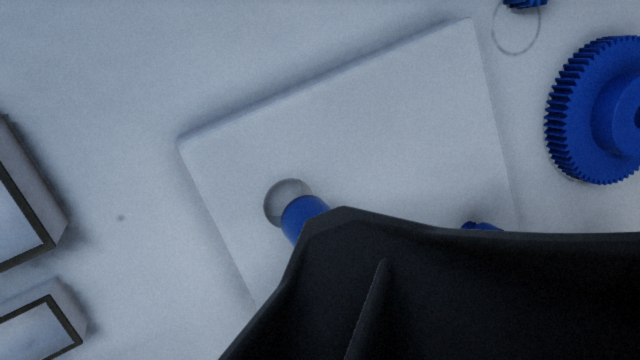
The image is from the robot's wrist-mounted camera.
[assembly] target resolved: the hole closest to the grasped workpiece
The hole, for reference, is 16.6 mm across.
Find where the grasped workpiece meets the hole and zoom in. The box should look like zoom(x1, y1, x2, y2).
zoom(250, 150, 360, 260)
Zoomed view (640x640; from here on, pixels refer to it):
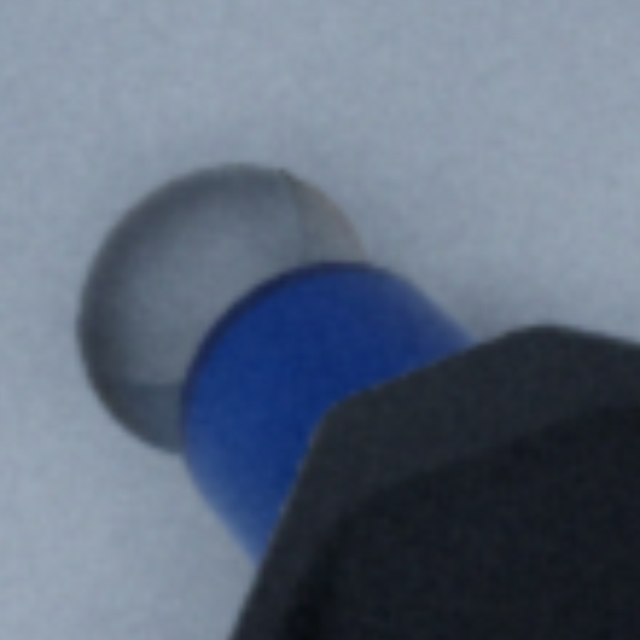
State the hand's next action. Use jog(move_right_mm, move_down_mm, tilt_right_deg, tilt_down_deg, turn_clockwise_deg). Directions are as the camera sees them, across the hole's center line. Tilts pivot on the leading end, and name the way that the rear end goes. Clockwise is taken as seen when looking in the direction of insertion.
jog(-2.5, -2.6, -2, -3, 0)
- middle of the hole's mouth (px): (230, 315)
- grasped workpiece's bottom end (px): (319, 401)
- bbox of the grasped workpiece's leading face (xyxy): [174, 258, 459, 540]
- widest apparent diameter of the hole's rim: 305 px
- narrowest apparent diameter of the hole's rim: 278 px
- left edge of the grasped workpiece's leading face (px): (174, 420)
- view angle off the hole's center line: 23.7°
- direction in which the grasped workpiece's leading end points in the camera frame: [-0.37, -0.28, 0.89]
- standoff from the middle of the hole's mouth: 8.2 mm
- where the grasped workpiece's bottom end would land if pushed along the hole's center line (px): (274, 354)
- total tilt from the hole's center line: 3.2°
